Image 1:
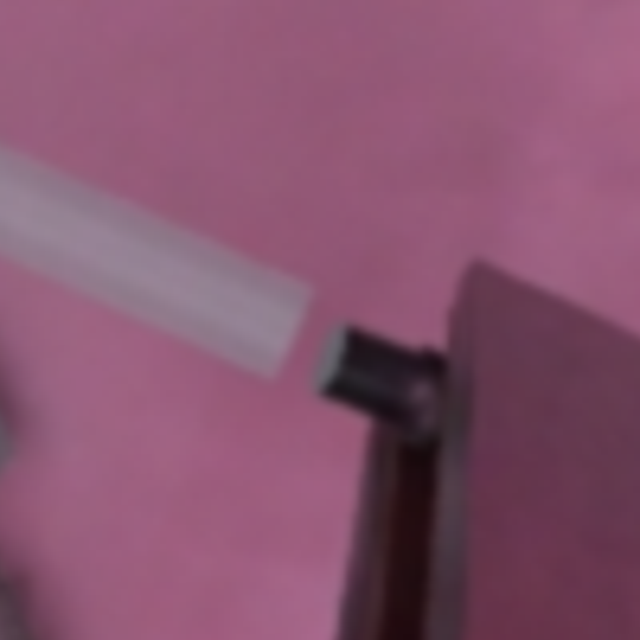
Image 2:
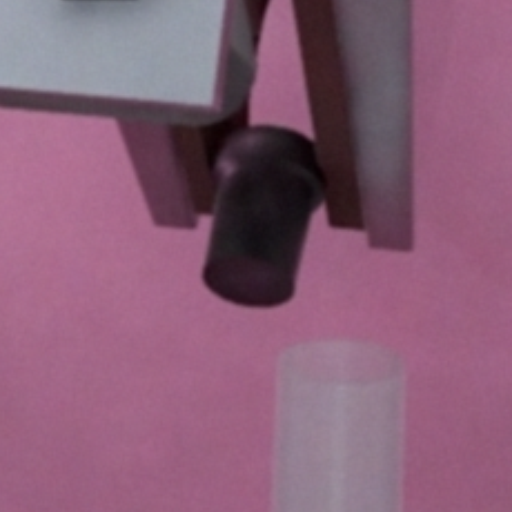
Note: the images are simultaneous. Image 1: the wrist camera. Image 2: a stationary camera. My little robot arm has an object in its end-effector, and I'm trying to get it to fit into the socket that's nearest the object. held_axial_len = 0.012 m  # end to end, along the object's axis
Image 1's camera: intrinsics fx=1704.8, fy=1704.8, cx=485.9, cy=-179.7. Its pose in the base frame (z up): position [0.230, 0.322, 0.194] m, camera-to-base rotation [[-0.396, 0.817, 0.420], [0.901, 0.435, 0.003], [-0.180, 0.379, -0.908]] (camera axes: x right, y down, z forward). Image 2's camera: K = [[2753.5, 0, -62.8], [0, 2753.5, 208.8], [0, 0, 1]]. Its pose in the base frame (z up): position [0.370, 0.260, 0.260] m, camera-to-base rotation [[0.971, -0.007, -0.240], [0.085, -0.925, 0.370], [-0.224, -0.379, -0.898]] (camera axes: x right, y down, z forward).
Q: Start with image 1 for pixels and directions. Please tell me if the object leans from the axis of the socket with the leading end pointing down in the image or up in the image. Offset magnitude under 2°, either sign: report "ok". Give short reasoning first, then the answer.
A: Leading end at [329, 357]
10 mm back along its center line: [423, 394]
If it were straight, that would be at [426, 401]
The difference has a component of 5.2 px up in the image
At about 11.14 px/mm, that's 5.2 / 11.14 = 0.5 mm
Its rear end leans asin(0.5 / 10) = 3° that way, so its leading end points down in the image
Answer: down
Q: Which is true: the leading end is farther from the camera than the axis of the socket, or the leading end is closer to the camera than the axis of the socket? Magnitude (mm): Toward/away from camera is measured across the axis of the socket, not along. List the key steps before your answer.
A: Image 1: leading end at [329, 357], socket at [293, 334]
Image 2: leading end at [248, 282], socket at [341, 363]
Let g be the gap along the axis, d the offset away from image 1's camera, and s the offset downward in image 1
s ≈ 0.6 mm
In image 1 it looks 3.9 mm out along the axis: 1.0 g - 0.05 d = 3.9
In image 2 it looks -7.0 mm across the axis (right is positive): 0.75 d + 0.66 s = -7.0
Solving: g = 3.4 mm, d = -9.9 mm
Answer: closer, 9.9 mm
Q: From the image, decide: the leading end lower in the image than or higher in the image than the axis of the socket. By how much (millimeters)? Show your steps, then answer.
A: Leading end at [329, 357], socket at [293, 334]
Gap along the axis ≈ 3.5 mm
Pushed straight in, it lands at [295, 342]
Its miss has a component of 6.2 px down in the image
Scale that way ≈ 10.91 px/mm
Offset = 6.2 / 10.91 = 0.6 mm
Answer: lower, 0.6 mm
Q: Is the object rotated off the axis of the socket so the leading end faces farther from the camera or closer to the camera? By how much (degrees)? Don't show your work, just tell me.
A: closer, 12°
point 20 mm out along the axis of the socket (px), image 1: [476, 418]
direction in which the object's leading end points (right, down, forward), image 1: [-0.87, -0.43, -0.24]
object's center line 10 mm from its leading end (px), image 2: [271, 171]
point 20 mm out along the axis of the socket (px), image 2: [349, 122]
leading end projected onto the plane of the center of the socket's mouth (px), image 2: [246, 326]
